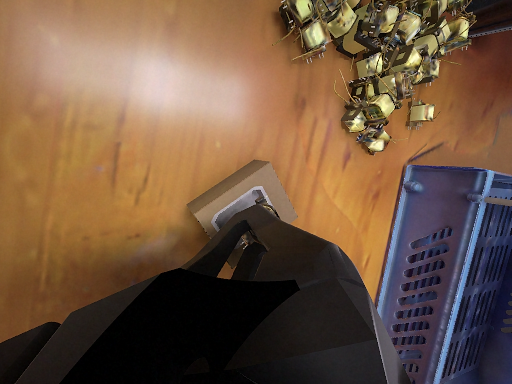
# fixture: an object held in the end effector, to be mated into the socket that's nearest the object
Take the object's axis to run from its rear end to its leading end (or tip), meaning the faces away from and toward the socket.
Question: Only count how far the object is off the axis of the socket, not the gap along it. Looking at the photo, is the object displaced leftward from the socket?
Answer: Yes

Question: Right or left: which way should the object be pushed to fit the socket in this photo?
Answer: It should be pushed to the right.

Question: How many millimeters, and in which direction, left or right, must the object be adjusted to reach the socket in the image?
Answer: 1.4 mm, right

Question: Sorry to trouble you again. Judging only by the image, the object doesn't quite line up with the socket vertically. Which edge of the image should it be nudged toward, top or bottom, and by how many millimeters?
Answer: Bottom, 2.3 mm

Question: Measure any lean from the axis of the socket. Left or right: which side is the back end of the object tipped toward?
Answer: Right

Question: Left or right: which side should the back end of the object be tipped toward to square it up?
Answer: Left

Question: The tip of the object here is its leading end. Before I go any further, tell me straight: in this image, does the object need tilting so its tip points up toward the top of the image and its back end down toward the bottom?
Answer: Yes
